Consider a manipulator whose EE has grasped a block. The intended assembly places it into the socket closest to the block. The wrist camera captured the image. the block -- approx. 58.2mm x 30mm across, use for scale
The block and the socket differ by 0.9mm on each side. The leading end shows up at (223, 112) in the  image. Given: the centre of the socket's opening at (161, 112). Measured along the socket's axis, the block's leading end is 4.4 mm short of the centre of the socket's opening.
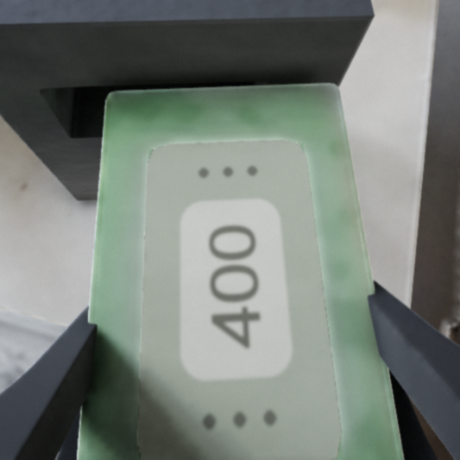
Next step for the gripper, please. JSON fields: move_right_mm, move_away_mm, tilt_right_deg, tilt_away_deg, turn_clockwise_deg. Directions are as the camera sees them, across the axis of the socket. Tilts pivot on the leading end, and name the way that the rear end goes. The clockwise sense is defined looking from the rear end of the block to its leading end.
{"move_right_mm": -17.7, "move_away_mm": 7.4, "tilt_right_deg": 1, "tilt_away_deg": 1, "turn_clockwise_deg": 2}

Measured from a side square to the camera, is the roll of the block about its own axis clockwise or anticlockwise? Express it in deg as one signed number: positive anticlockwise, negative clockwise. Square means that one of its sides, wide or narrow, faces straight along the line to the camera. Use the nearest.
-0.8

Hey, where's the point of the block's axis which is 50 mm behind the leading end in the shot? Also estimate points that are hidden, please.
(232, 305)

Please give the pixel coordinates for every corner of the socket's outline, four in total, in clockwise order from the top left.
(36, 88), (270, 80), (258, 131), (70, 138)

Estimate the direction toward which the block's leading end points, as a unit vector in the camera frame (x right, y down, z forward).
[-0.05, -0.90, 0.44]

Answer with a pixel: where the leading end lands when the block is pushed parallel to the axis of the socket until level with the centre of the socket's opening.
(223, 98)

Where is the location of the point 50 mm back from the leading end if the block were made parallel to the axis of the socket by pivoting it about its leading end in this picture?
(236, 305)
